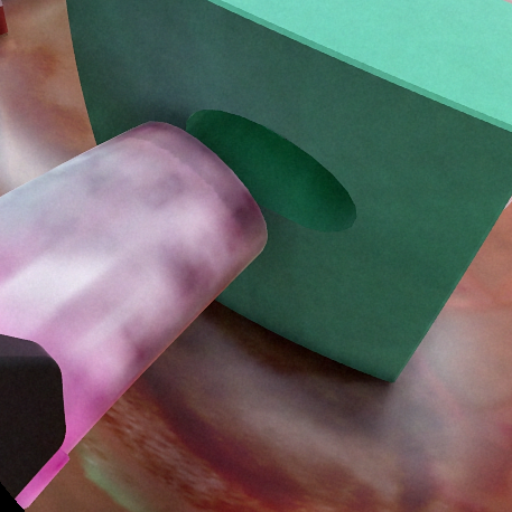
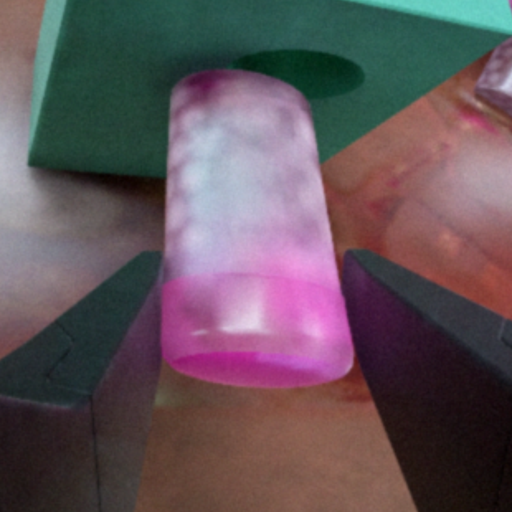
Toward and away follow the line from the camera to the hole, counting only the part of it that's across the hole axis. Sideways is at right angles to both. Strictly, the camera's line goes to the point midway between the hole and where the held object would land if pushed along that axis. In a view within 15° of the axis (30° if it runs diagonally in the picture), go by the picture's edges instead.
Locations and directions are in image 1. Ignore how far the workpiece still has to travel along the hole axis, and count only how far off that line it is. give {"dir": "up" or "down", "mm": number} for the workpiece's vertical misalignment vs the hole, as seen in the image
{"dir": "up", "mm": 7.7}
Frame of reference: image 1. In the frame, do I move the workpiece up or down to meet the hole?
down
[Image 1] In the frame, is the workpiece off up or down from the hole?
up
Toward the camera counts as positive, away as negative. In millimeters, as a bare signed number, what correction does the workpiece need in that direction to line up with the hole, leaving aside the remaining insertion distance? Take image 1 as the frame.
11.0
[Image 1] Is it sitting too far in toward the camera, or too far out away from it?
Too far out away from it
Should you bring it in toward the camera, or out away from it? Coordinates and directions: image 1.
In toward the camera
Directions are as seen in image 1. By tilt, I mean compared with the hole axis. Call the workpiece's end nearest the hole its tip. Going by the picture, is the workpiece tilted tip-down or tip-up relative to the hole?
tip-down
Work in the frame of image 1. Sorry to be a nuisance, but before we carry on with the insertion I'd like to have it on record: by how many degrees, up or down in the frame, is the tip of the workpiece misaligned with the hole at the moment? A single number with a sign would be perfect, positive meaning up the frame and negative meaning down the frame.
-11°
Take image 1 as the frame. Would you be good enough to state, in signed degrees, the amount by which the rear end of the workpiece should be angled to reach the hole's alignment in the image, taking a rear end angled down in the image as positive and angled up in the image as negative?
+11°
